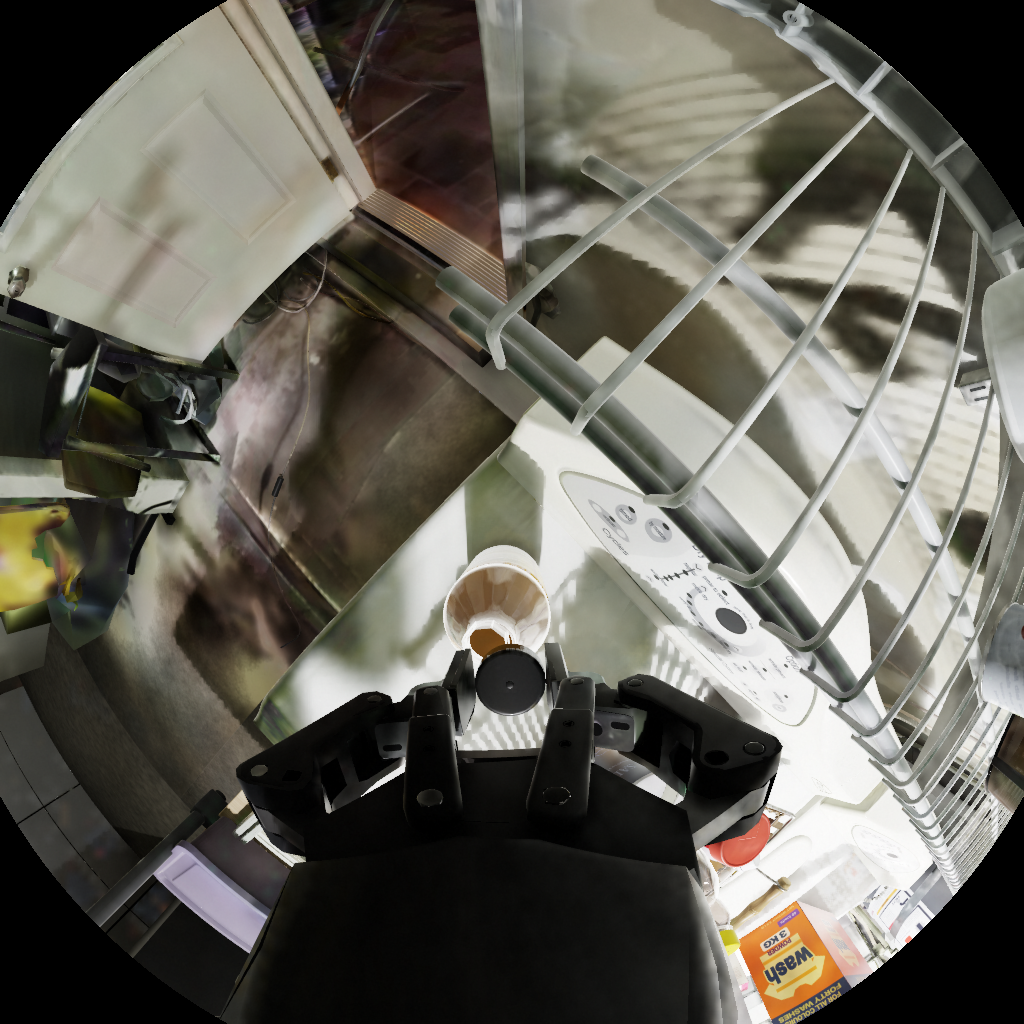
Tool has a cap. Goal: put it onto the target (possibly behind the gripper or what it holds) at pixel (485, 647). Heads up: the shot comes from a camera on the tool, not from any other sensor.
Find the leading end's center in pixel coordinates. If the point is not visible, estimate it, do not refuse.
(511, 676)

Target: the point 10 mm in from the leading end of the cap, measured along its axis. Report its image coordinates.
(509, 682)

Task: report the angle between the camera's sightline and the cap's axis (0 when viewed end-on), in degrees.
16

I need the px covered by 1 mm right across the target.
2.0

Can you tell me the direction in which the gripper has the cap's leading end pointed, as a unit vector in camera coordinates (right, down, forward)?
[0.05, 0.14, 0.99]

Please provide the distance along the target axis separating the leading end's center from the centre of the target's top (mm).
27

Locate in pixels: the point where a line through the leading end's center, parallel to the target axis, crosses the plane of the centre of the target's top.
(513, 653)

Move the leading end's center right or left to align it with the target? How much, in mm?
14 mm left

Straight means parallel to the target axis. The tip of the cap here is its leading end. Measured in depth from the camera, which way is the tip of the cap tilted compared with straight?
Away from the camera

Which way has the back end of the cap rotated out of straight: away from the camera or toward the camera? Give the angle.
Toward the camera, 9°

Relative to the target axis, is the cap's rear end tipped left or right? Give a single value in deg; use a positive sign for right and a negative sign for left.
-3

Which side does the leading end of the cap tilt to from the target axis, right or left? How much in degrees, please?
3° right

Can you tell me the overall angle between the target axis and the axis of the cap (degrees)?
10
